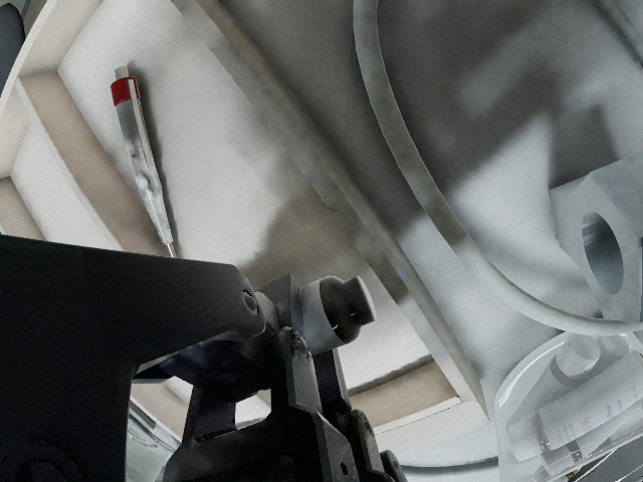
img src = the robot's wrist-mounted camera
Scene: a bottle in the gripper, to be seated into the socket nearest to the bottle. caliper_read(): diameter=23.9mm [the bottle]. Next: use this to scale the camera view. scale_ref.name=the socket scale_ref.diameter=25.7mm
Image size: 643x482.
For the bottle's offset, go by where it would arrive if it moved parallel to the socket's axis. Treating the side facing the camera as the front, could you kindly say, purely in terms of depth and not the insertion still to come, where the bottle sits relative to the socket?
Behind it
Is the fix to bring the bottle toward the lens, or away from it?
Toward the lens, 4 mm.
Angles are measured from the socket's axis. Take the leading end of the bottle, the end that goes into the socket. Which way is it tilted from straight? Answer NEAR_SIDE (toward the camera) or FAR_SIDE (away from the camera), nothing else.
FAR_SIDE
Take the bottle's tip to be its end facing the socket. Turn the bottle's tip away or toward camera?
toward
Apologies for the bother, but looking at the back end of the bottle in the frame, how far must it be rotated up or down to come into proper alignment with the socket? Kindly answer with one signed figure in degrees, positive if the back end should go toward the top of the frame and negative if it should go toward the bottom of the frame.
+6°
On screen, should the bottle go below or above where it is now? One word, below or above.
below
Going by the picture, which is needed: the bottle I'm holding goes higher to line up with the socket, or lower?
lower
